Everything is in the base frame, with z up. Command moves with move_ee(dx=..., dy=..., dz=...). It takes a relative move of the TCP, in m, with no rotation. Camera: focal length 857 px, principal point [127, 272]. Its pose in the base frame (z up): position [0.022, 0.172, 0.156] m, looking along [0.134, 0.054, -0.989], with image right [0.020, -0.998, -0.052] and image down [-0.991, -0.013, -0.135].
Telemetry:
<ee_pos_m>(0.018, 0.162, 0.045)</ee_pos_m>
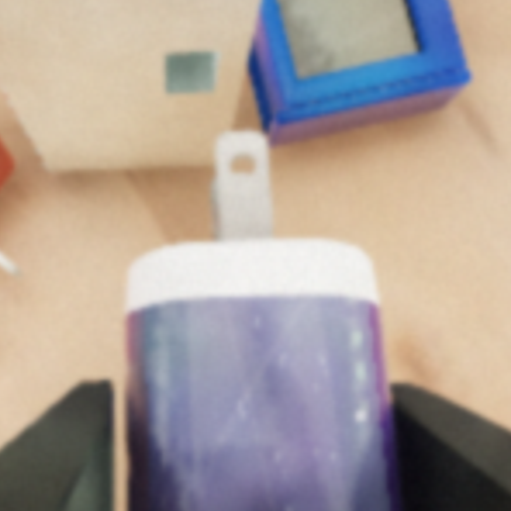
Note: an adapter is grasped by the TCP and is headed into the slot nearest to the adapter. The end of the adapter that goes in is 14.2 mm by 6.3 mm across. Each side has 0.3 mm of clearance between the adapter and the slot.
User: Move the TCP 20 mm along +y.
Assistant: move_ee(dx=0.000, dy=0.020, dz=0.000)
